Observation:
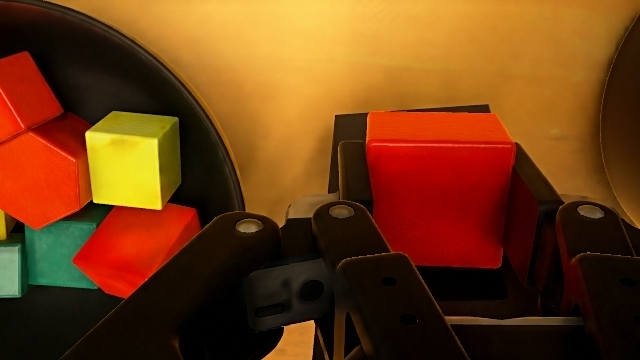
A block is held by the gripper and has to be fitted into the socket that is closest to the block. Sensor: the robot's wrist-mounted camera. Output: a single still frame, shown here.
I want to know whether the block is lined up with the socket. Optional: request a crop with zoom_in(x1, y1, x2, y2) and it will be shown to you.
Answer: zoom_in(260, 60, 560, 360)
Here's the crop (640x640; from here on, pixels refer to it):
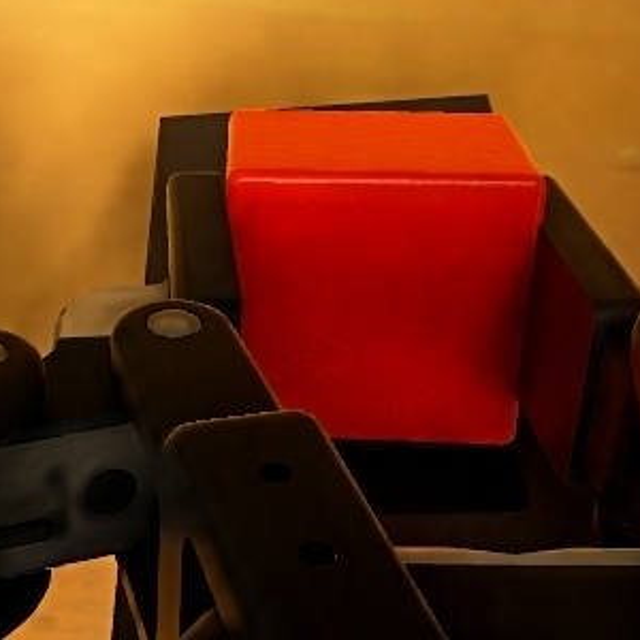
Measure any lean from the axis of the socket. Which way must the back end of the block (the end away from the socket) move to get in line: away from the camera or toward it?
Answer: Toward it
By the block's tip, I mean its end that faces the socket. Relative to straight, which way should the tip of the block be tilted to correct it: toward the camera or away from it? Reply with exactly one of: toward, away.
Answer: away
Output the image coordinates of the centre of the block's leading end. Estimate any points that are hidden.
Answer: (358, 392)
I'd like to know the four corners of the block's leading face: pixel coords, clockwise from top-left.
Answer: (224, 344), (481, 352), (515, 448), (220, 437)
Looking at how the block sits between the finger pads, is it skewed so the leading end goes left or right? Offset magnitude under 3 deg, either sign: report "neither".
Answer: neither
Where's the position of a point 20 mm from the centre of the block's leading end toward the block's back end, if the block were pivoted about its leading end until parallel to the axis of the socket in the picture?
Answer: (356, 278)
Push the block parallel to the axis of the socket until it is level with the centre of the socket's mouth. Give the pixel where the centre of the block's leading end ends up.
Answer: (359, 428)
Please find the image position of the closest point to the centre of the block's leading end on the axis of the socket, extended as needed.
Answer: (354, 391)
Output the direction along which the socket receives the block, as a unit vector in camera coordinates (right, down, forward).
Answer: [0.13, 0.77, 0.62]
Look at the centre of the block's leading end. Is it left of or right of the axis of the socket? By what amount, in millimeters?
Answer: 0.6 mm right
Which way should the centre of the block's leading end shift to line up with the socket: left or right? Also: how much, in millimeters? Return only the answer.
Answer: 0.6 mm left
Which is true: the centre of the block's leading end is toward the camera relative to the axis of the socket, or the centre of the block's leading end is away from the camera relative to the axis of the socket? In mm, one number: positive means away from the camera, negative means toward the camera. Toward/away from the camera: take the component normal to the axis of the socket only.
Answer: -0.2
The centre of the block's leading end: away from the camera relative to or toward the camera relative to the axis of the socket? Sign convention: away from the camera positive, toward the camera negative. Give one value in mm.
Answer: -0.2
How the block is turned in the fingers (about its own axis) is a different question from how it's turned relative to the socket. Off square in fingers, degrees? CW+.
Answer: +4.2°
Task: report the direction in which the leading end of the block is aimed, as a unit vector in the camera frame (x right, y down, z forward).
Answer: [0.01, 0.92, 0.40]
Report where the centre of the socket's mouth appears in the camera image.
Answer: (355, 427)
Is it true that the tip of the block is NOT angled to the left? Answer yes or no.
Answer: no
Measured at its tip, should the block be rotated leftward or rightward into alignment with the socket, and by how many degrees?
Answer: Rightward, 4.6°
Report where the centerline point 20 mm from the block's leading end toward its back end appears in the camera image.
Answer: (368, 254)
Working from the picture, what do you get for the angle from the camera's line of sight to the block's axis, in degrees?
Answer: 60.8
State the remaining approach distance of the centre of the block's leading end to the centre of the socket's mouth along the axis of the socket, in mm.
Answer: 6.8 mm
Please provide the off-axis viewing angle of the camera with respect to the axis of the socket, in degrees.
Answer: 43.3
